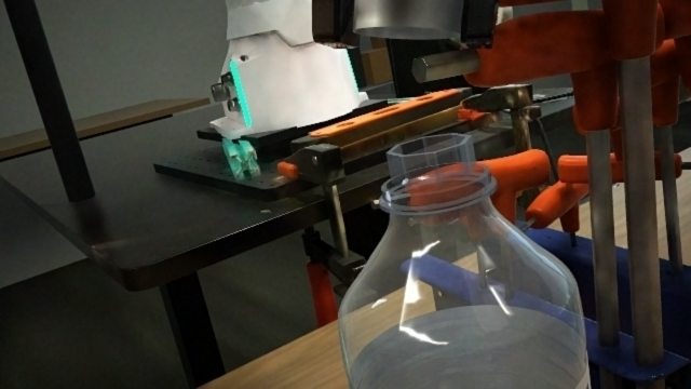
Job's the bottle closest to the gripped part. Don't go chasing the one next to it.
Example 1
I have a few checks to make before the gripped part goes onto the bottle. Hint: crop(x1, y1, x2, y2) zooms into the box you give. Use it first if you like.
crop(320, 0, 530, 210)
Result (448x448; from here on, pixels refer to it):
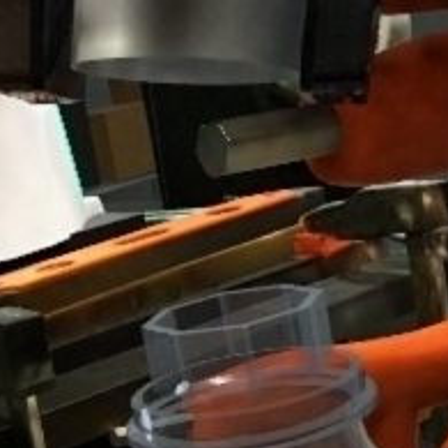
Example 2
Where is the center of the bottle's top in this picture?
(231, 308)
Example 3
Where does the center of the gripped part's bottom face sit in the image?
(185, 71)
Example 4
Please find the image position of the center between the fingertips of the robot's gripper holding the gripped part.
(186, 105)
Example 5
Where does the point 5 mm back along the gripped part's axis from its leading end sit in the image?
(188, 26)
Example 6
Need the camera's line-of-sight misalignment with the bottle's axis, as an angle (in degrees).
78°
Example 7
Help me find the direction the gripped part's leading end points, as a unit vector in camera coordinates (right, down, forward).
[-0.04, 0.99, 0.13]
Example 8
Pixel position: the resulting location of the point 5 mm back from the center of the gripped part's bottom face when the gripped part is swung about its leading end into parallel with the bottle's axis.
(177, 26)
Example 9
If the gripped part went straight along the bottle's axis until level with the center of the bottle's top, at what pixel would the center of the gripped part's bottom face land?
(227, 308)
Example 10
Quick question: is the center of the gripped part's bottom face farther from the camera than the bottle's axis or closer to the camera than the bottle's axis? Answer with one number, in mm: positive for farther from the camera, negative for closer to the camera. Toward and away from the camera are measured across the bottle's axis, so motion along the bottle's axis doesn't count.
0.6
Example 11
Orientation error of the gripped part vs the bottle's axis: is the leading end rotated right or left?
left
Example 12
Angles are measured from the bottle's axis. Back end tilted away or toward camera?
away
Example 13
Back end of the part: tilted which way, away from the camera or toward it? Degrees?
Away from the camera, 9°
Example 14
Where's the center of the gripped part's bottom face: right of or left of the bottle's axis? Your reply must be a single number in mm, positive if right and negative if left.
-0.4
